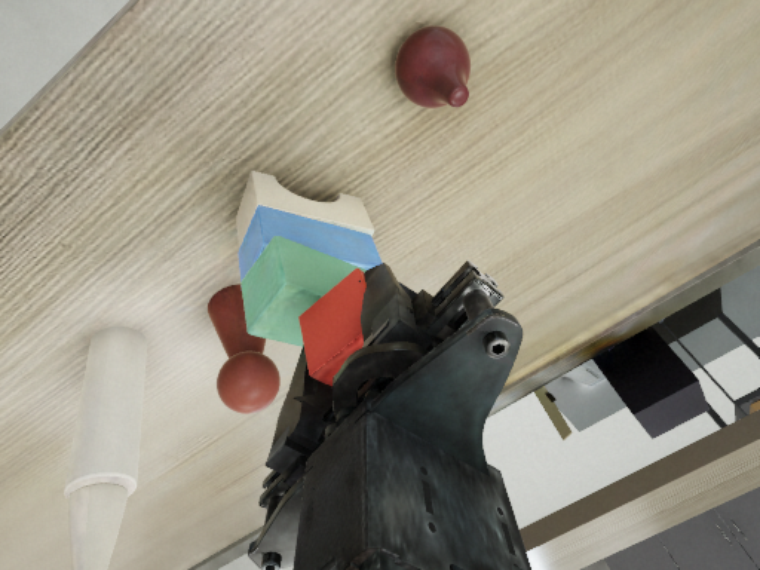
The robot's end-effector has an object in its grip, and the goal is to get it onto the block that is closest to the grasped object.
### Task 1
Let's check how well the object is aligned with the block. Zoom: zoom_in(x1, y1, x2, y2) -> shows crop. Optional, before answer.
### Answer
zoom_in(120, 130, 460, 470)
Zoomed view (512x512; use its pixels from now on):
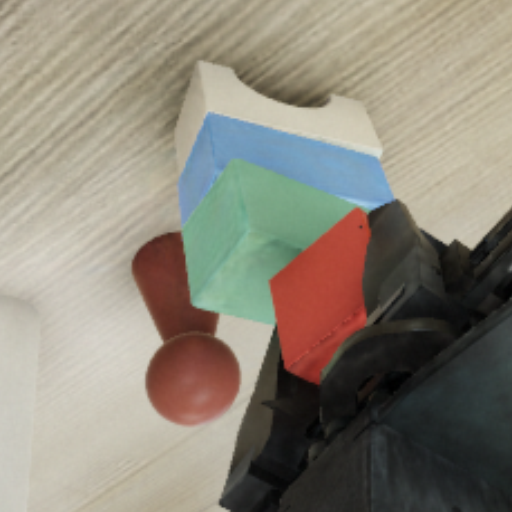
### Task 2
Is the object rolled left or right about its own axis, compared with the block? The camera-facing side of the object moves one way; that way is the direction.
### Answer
Right
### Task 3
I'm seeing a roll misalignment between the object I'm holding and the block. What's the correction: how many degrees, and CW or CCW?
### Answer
11° CCW
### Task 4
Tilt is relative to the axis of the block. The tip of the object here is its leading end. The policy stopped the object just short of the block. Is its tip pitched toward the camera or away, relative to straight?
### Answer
Its tip is pitched away from the camera.
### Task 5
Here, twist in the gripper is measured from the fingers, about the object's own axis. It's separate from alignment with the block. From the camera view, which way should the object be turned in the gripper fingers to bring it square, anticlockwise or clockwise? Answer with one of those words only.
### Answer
anticlockwise
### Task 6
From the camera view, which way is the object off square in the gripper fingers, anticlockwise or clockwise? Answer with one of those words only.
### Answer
clockwise
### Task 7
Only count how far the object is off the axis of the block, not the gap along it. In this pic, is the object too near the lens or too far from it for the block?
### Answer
Too near
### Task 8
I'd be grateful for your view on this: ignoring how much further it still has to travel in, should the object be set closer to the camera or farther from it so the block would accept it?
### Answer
farther
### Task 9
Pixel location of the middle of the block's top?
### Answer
(314, 297)
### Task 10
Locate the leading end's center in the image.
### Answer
(351, 270)
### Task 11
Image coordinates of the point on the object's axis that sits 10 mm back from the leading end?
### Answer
(360, 296)
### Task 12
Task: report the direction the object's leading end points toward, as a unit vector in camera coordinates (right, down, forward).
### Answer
[-0.25, -0.59, 0.76]
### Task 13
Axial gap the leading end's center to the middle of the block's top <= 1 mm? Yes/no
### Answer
No
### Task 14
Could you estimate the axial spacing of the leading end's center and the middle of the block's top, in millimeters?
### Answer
5
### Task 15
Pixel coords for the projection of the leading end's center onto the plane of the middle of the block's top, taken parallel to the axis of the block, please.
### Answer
(346, 255)
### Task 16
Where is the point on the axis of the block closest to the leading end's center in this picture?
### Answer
(318, 312)
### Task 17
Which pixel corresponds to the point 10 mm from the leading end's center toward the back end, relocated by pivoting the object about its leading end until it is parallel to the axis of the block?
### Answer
(361, 300)
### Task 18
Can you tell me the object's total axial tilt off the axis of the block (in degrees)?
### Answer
7
